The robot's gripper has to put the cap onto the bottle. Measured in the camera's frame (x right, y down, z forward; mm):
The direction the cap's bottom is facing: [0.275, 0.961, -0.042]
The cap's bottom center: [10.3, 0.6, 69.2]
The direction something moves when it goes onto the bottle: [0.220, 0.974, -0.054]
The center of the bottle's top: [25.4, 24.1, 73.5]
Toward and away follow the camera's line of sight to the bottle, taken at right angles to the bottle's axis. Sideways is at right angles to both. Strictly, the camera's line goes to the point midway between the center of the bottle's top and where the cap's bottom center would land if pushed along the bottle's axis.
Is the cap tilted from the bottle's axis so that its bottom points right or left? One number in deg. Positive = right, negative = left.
3.0
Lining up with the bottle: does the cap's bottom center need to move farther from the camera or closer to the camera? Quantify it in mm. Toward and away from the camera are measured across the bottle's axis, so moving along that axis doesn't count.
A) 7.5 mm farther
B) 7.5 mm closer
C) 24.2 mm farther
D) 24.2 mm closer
A
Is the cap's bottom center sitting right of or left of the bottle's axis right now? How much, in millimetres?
8.2 mm left
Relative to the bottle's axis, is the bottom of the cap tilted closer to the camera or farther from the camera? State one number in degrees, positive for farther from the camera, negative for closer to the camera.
1.3
